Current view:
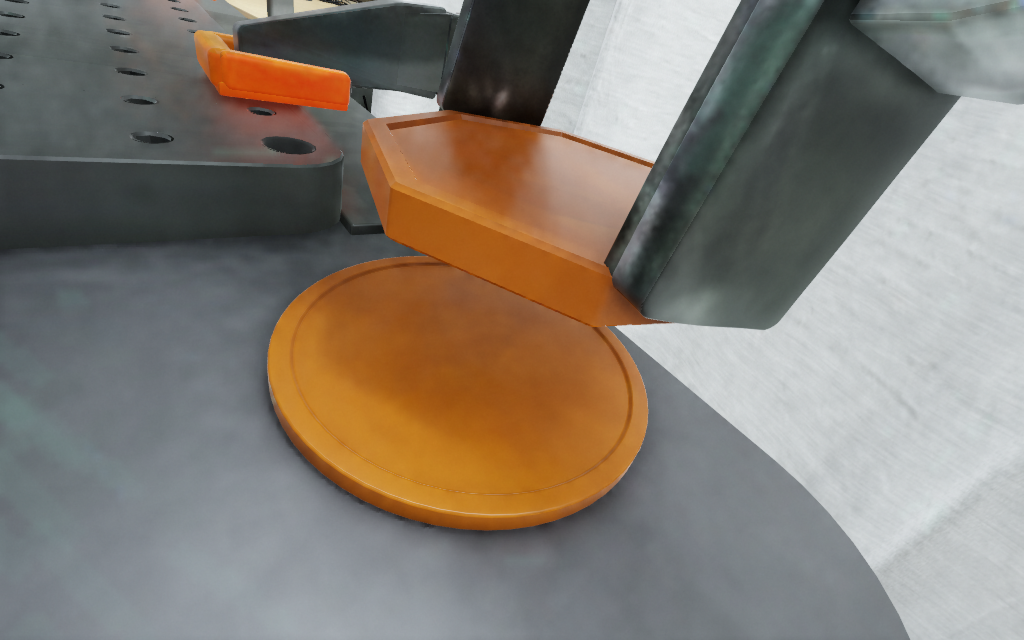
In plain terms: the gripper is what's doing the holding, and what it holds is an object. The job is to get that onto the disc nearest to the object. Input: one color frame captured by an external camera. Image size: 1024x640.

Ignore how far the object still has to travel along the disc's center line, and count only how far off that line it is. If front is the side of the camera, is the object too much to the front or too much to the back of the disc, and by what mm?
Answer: Too much to the back, 9 mm.
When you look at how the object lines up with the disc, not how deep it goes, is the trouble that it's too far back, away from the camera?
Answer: Yes
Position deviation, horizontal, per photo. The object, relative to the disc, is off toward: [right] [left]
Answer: Right
